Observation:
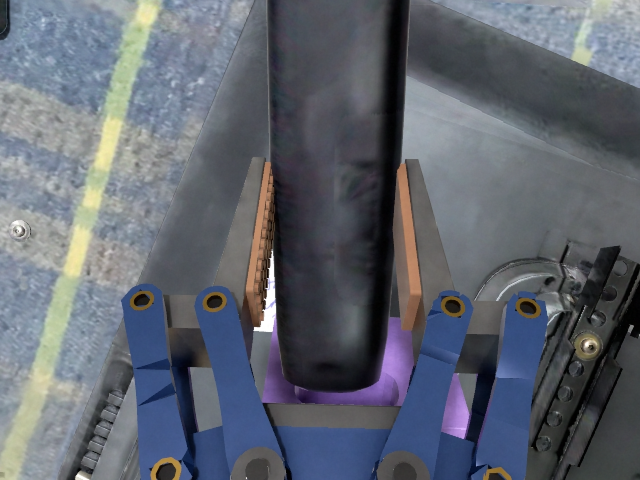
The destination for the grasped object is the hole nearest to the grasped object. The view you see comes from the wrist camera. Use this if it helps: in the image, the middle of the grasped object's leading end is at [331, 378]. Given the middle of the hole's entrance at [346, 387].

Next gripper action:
Swing the grasped object's rear end 2.3° right and 4.6° toward the camera, pivoting on its leading end. Shift the grasped object 7 mm right and 2 mm away from the camera. Then slide it straight in.
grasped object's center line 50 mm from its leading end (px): [333, 279]
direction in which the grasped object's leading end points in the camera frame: [0.00, 0.90, 0.45]
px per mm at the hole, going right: 2.3
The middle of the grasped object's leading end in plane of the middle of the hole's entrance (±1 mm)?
no
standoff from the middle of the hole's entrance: 7 mm
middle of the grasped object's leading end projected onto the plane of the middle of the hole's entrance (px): [330, 390]
